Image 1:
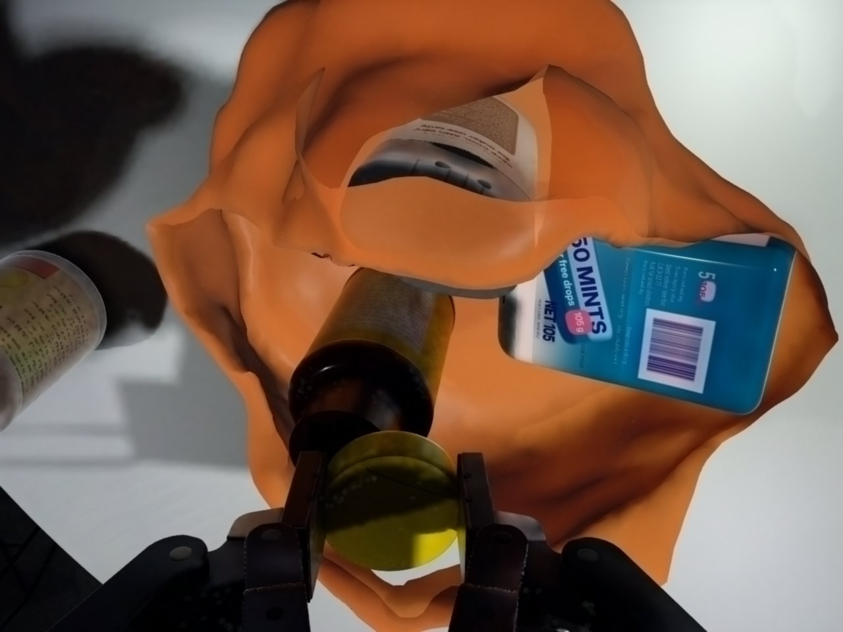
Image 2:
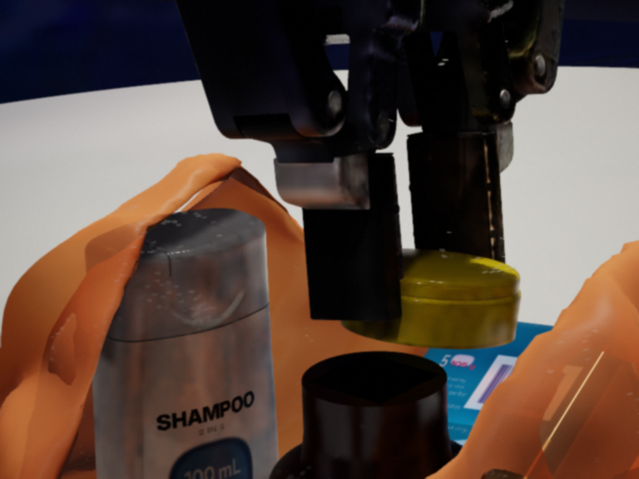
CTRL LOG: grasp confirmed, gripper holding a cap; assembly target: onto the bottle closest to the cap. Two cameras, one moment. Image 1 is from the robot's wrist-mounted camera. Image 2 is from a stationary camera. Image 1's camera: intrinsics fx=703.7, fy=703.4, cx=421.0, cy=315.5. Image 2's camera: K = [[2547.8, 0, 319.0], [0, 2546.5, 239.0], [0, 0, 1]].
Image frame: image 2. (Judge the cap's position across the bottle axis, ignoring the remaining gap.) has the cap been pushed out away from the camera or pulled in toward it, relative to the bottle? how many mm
pushed out away from the camera, 12 mm
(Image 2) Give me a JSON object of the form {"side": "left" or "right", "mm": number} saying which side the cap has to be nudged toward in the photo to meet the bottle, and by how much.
{"side": "left", "mm": 12}
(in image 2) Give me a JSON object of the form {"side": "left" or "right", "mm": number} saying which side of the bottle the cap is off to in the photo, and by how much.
{"side": "right", "mm": 12}
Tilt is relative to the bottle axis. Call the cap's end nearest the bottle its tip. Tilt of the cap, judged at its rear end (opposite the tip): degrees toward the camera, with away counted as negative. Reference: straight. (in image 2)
-9°
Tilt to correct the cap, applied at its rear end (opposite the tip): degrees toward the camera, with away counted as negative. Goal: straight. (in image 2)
9°
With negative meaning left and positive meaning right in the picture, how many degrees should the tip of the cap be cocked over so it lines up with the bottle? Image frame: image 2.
6°
